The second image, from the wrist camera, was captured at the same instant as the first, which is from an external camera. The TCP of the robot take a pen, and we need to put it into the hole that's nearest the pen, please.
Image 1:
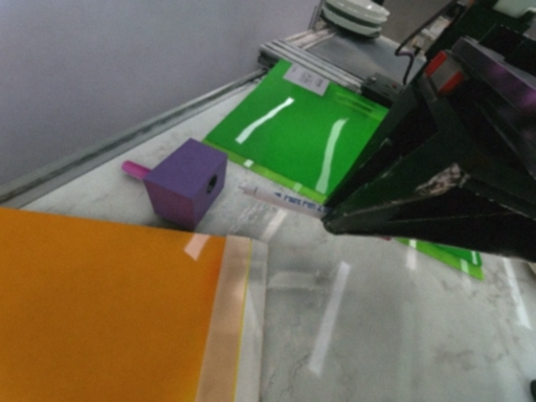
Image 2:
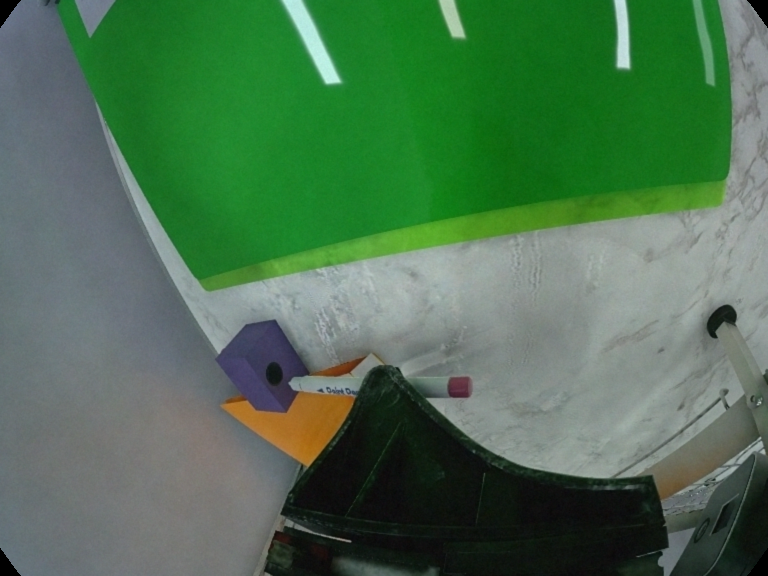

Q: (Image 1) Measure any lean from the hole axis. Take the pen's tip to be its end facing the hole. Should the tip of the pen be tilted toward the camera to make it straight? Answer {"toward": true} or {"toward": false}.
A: {"toward": true}
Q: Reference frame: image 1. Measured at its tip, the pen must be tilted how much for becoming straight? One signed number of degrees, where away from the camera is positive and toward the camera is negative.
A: -3.8°
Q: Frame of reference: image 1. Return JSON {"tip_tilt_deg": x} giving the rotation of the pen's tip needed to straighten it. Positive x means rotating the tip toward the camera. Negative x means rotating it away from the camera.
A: {"tip_tilt_deg": 3.8}
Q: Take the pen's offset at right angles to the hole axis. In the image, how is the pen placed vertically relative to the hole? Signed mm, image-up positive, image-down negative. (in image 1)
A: +5.8 mm
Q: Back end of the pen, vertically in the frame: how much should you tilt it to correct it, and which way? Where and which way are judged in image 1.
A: 5.6°, down
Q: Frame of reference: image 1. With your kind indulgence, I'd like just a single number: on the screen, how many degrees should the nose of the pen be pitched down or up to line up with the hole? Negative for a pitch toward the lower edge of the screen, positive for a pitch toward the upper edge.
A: +5.6°
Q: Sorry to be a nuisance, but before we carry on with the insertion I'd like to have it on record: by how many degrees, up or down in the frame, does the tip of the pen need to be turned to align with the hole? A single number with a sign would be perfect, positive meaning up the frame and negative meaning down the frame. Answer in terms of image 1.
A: +5.6°
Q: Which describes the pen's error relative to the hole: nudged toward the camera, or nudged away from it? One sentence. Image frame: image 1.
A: It's nudged toward the camera.
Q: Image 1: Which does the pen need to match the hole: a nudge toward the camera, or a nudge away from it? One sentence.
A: It needs a nudge away from the camera.
